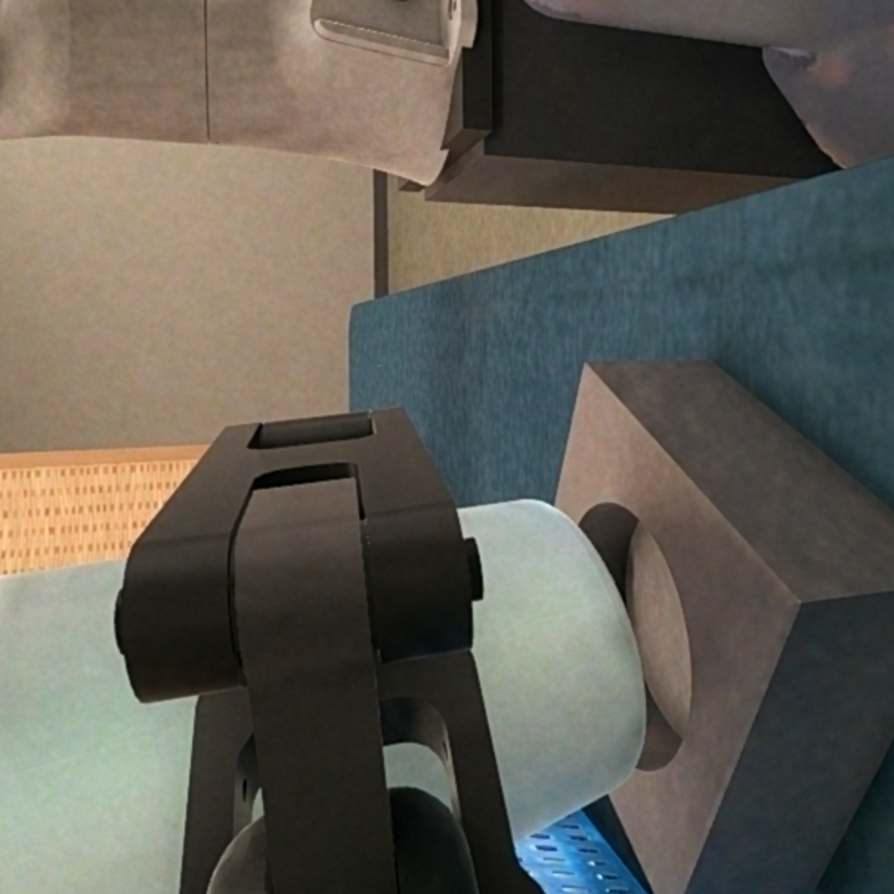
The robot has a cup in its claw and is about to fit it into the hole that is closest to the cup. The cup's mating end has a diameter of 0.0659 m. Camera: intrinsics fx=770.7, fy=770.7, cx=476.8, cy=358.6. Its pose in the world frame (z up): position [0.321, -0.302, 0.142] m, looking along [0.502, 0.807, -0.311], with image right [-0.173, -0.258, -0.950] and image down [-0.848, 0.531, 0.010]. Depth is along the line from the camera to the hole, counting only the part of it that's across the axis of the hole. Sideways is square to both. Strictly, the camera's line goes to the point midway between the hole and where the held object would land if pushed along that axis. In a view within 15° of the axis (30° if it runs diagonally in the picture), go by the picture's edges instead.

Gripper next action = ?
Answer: Swing the cup's tail end 9 deg toward the top of the picture and 2 deg to the far side, pivoting on its leading end. Shift the cup 1 mm toward the bottom of the picture and 25 mm to the far side. Then push it straight in.
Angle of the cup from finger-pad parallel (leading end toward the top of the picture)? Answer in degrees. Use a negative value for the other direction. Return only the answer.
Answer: 1
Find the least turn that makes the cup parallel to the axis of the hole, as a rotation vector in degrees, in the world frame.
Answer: [-1, 9, 0]
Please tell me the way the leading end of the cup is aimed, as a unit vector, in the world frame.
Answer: [0.16, 0.01, -0.99]
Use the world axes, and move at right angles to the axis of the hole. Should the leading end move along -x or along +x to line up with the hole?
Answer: +x
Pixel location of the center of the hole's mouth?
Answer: (618,630)
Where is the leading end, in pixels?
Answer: (569,634)
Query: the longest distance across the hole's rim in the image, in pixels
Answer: 273
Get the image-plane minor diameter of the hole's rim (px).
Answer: 116
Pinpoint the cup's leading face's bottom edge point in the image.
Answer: (611,778)
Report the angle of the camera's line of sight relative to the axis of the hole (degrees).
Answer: 63
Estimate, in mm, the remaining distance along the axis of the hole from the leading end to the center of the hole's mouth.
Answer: 25 mm
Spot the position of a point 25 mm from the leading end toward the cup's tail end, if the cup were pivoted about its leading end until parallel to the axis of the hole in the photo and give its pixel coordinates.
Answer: (464,648)
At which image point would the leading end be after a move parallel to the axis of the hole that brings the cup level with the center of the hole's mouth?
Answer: (664,621)
